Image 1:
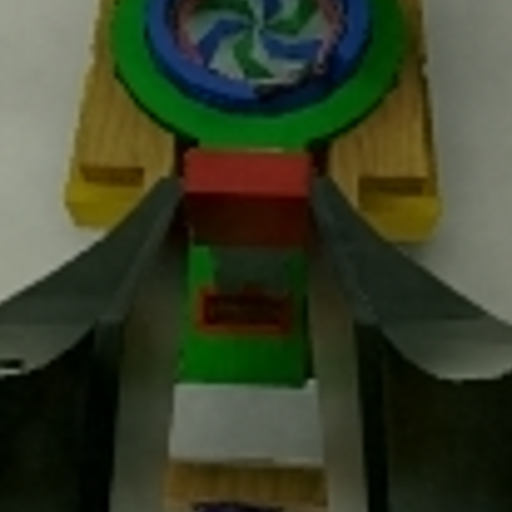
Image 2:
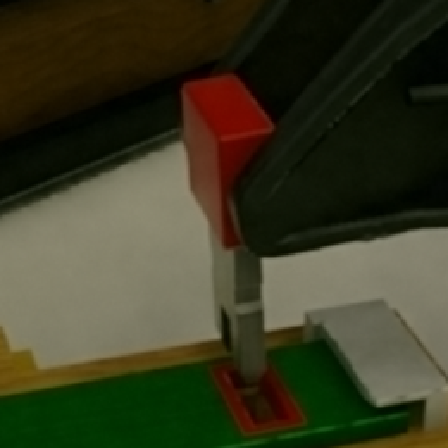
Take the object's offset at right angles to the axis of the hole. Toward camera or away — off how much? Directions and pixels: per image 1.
2.3 mm away from the camera.
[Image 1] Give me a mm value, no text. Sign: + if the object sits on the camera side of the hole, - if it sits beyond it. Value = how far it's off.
-2.3
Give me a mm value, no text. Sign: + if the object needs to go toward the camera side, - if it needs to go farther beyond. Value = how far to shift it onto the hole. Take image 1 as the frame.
2.3
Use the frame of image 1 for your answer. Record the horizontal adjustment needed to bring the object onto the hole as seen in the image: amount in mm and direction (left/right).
1.9 mm left
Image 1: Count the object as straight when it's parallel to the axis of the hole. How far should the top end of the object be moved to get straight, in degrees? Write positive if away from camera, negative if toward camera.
-3°
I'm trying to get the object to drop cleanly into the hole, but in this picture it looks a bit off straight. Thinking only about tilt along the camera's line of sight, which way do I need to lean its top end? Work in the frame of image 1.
Toward the camera
